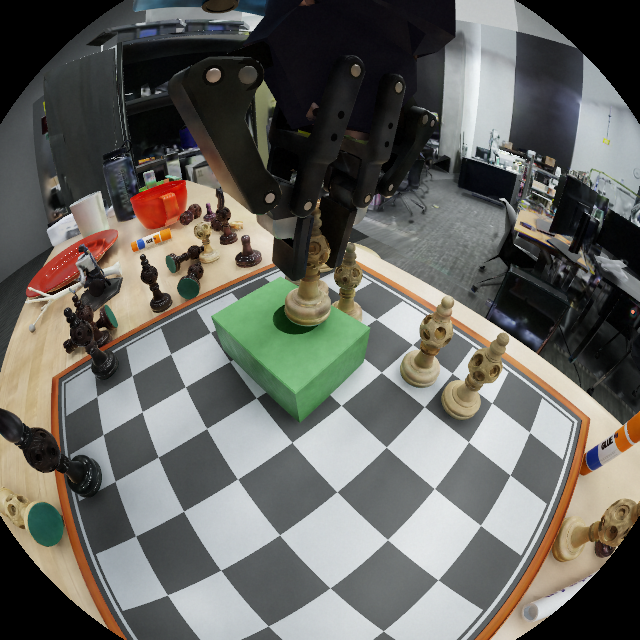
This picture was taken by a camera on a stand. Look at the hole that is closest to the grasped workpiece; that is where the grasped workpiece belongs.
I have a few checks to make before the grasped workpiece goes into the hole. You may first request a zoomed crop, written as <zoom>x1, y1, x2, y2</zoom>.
<zoom>210, 170, 420, 380</zoom>
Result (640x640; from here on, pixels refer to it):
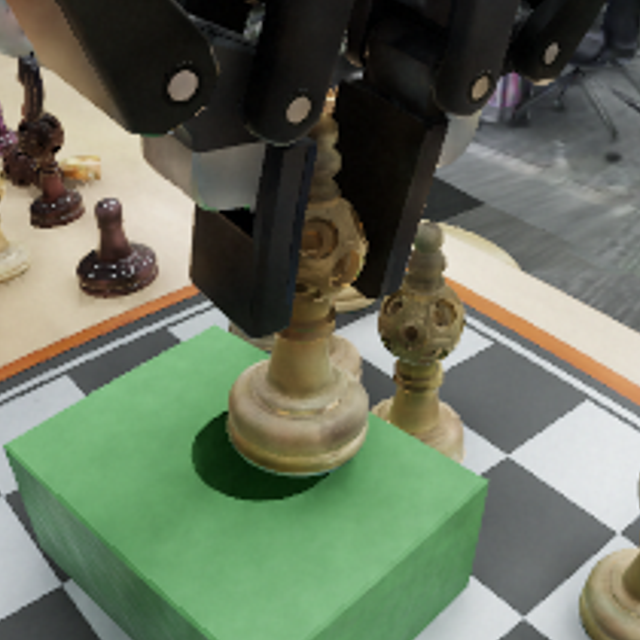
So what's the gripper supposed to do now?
Swing the grasped workpiece's top 4° left, pivoting on its lower end. Shift the grasped workpiece 0.0070 m left. Then push it straight in.
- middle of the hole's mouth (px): (264, 447)
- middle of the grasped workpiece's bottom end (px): (296, 432)
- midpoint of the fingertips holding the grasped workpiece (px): (293, 286)
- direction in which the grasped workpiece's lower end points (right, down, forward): [-0.06, 0.75, 0.66]
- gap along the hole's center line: 0.0046 m
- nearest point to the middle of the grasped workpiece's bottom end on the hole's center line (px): (263, 431)
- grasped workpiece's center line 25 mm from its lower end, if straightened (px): (292, 332)
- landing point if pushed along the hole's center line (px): (297, 448)
